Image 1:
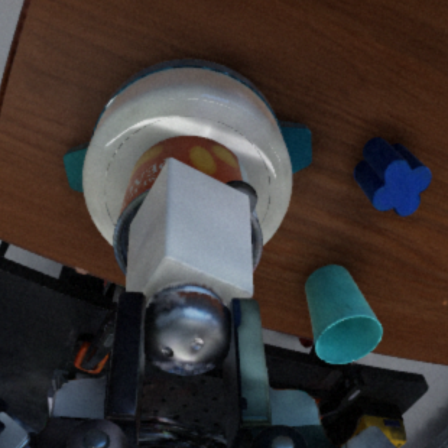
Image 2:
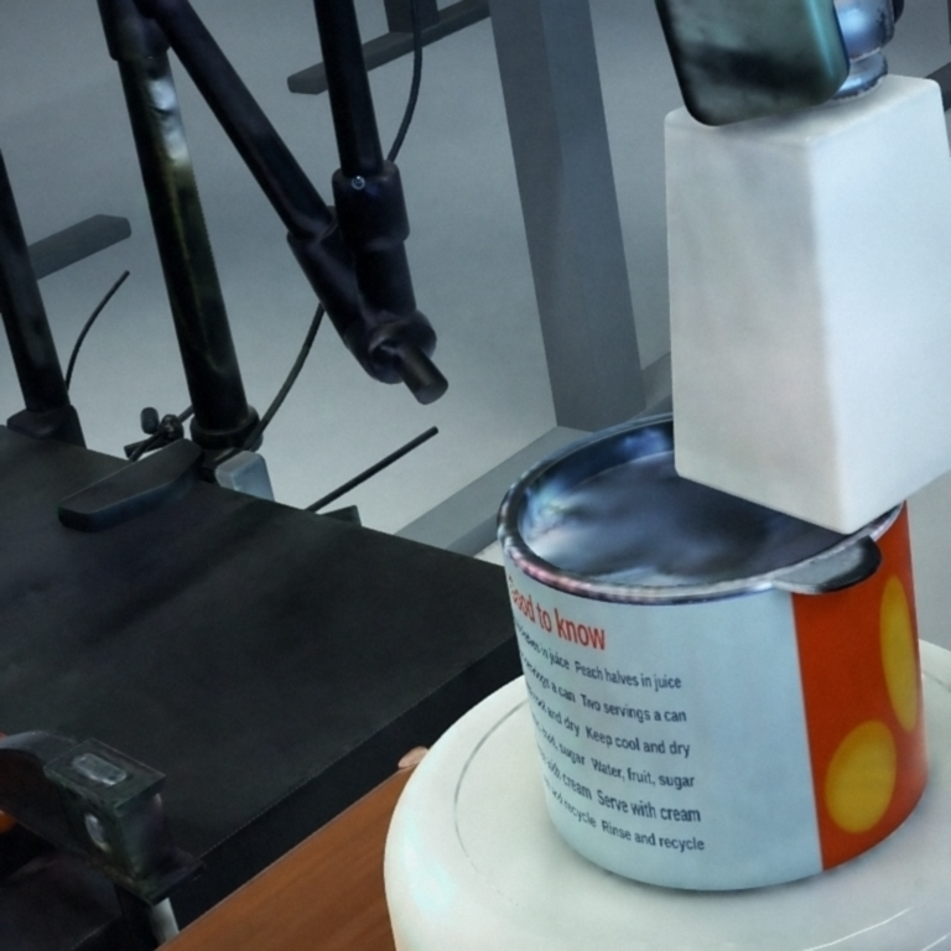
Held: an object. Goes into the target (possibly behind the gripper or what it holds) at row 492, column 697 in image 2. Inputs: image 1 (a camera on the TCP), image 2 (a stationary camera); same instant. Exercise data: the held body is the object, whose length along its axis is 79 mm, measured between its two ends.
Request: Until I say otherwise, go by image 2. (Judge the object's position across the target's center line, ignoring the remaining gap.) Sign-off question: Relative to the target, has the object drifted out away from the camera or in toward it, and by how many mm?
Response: In toward the camera, 6.6 mm

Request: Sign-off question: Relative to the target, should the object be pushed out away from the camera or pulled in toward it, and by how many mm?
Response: Out away from the camera, 6.6 mm

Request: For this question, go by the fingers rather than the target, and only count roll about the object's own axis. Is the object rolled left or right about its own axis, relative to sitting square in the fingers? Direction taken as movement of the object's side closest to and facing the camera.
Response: left

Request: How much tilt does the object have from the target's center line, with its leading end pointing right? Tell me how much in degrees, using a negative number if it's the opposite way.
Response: -1

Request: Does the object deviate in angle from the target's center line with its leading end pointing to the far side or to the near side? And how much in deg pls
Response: 1° to the far side
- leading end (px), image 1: [188, 211]
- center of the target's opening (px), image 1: [187, 249]
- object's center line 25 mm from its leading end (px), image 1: [188, 245]
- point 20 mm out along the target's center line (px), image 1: [187, 277]
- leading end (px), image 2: [834, 461]
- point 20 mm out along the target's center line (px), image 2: [682, 377]
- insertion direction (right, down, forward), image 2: [0.16, 0.89, 0.43]
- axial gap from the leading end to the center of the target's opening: 5.9 mm
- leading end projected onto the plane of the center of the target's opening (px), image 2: [837, 495]
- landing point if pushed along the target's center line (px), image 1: [188, 203]
